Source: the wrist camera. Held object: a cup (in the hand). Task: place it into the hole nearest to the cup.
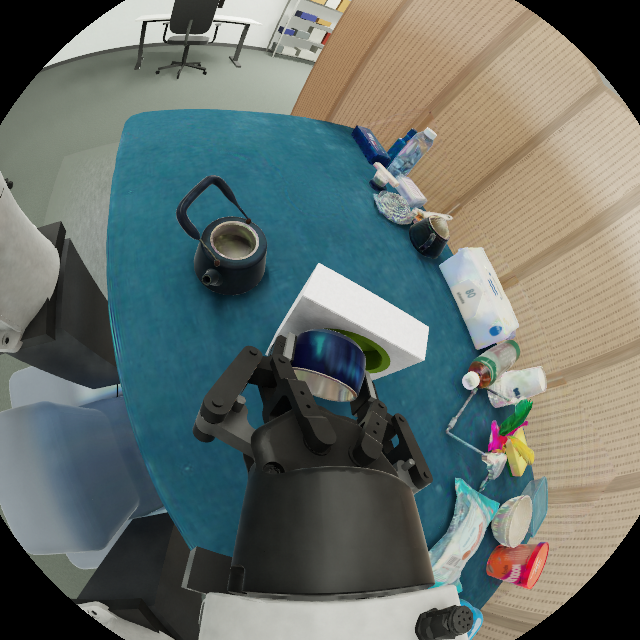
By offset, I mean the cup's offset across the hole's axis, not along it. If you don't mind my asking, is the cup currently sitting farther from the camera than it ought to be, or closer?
closer
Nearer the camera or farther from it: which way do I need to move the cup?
Farther from it.
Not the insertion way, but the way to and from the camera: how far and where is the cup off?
21 mm too close to the camera
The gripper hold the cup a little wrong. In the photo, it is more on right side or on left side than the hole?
Left side
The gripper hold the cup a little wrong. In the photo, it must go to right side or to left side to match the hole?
Right side
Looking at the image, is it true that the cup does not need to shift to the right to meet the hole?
No
